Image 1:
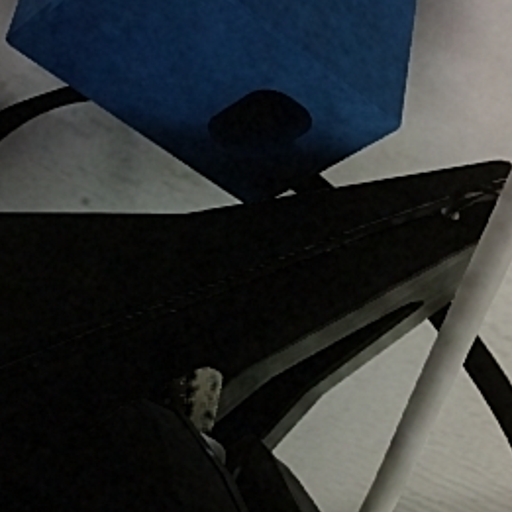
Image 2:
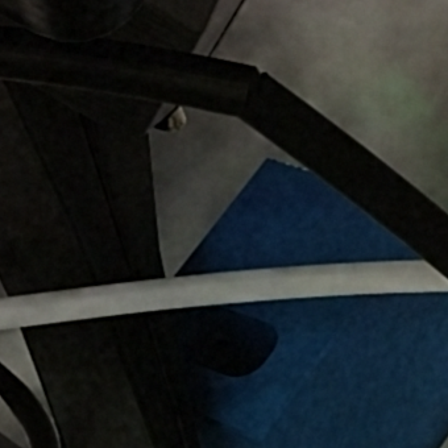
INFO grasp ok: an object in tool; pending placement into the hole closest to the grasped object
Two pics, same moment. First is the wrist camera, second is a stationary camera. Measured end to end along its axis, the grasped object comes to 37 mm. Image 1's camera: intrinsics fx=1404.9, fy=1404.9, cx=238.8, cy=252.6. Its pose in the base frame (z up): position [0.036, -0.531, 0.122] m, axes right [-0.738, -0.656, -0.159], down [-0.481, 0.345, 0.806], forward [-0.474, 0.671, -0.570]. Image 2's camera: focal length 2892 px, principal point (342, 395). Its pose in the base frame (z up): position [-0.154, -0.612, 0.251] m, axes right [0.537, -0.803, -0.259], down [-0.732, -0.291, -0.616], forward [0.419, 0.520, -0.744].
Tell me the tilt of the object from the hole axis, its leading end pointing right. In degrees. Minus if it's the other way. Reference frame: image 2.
0

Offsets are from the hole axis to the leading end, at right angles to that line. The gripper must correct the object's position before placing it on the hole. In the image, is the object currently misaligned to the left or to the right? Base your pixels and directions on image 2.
To the right

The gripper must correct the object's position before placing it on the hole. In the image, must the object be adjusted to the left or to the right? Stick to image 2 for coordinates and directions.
To the left

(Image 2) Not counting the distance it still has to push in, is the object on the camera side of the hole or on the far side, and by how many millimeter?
On the far side, 0.9 mm.

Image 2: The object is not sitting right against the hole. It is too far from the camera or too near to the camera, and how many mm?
Too far from the camera, by 0.9 mm.
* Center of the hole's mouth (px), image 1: (259, 125)
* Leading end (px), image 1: (188, 383)
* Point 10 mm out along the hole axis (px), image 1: (243, 201)
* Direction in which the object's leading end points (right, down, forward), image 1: [0.17, -0.80, 0.57]
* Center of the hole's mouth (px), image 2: (226, 341)
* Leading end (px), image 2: (151, 117)
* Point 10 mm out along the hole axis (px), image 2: (198, 280)
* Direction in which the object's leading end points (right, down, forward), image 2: [0.26, 0.62, 0.74]
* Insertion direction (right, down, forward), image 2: [0.26, 0.62, 0.74]
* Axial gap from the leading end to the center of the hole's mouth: 32.4 mm
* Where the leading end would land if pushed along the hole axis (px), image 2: (245, 326)
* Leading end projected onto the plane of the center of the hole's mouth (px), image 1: (245, 108)

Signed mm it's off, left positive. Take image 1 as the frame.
1.7 mm

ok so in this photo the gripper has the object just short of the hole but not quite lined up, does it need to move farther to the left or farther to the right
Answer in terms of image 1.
farther to the right

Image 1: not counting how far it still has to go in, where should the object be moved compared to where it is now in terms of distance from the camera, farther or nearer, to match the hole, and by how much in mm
farther, 2.1 mm

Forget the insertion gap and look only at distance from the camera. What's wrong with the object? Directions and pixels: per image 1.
Too close to the camera.
